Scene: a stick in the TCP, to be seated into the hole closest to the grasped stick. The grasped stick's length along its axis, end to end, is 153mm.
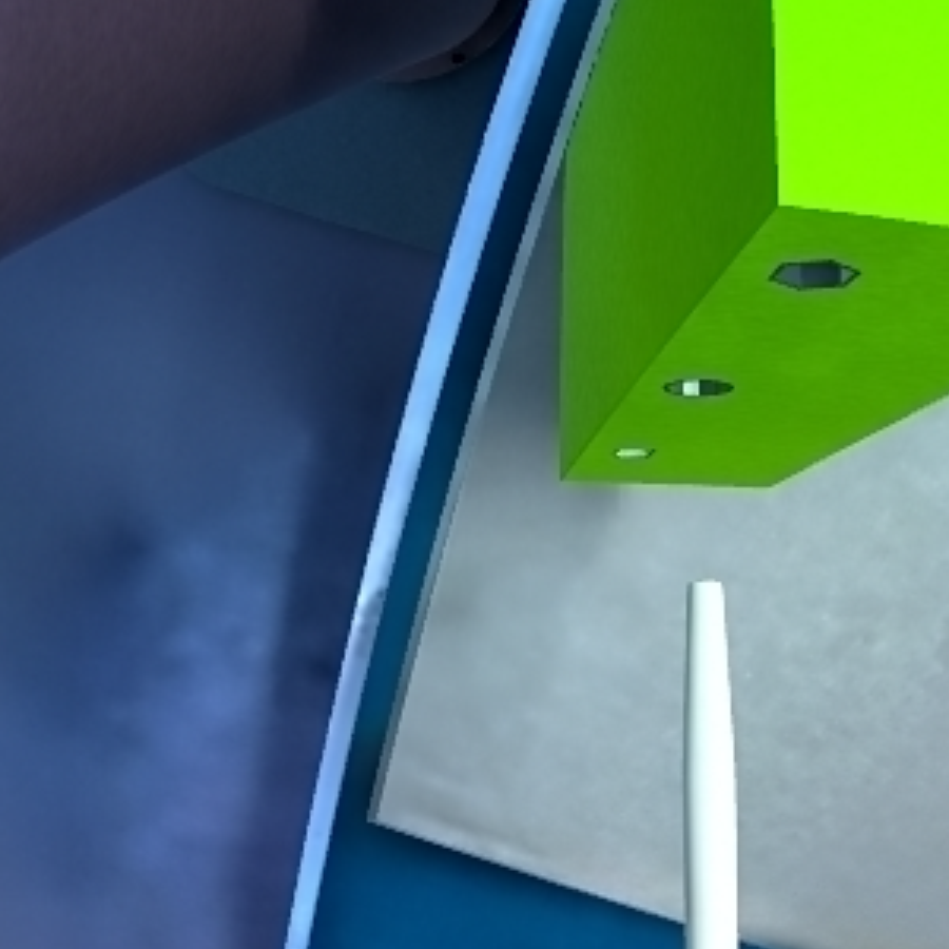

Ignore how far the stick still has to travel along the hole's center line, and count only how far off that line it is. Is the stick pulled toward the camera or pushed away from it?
pushed
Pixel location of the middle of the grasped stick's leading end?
[704, 579]
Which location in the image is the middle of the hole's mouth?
[698, 388]
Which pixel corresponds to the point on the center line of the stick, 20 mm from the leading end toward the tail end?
[708, 794]
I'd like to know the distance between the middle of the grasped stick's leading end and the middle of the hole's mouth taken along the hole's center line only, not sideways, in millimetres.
17.6 mm
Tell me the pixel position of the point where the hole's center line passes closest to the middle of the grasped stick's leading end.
[699, 576]
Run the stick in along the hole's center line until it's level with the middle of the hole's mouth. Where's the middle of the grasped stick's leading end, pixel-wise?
[703, 396]
